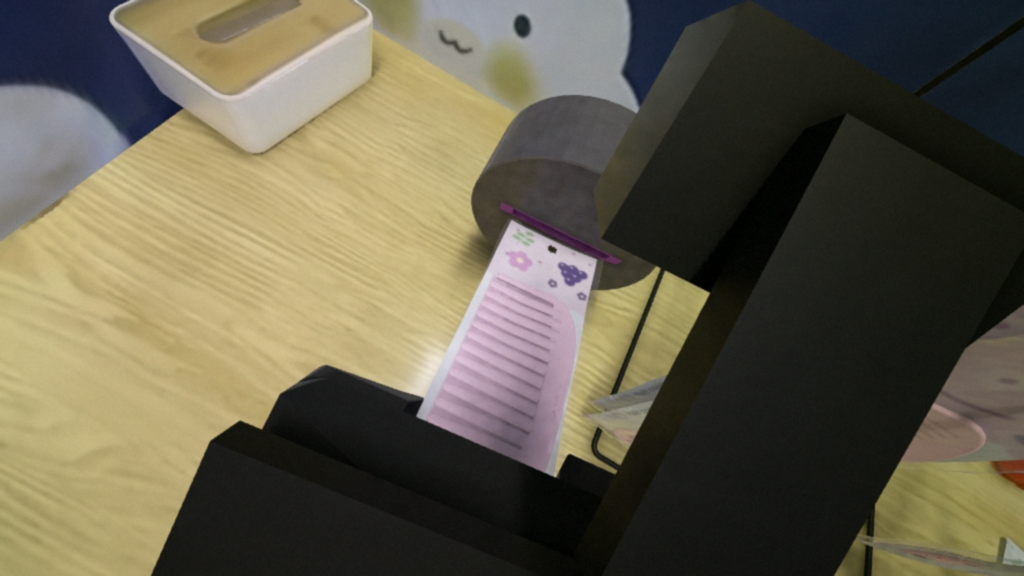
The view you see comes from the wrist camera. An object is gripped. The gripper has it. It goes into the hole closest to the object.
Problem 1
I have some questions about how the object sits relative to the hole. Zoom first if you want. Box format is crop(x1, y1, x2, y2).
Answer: crop(360, 90, 740, 470)
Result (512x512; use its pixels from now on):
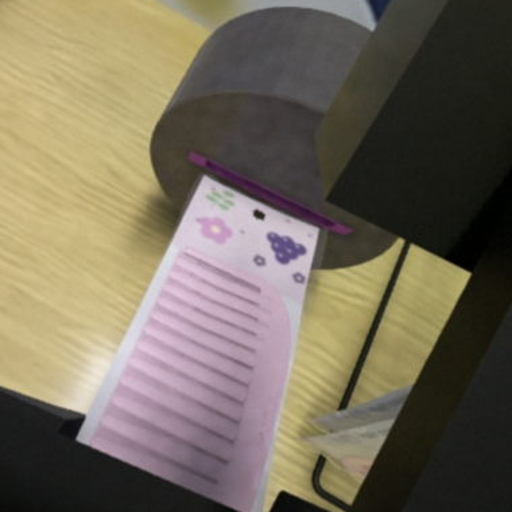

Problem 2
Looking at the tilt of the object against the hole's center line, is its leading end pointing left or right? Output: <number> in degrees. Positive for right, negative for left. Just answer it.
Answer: -3

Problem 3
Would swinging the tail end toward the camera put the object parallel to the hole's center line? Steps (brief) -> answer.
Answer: If it were straight, the object would be seen about 55° from end-on
It's seen about 36° from end-on
Its tail end leans 55 - 36 = 19° toward the camera, so its leading end points away from the camera
=> No
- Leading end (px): (264, 200)
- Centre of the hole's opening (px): (269, 195)
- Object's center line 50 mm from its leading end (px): (242, 272)
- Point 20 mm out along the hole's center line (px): (255, 230)
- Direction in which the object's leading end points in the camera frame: [0.25, -0.66, 0.71]
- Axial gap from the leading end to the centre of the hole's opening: 3.5 mm
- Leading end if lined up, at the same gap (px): (267, 201)
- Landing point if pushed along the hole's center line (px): (266, 194)
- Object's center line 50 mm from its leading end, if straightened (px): (226, 291)
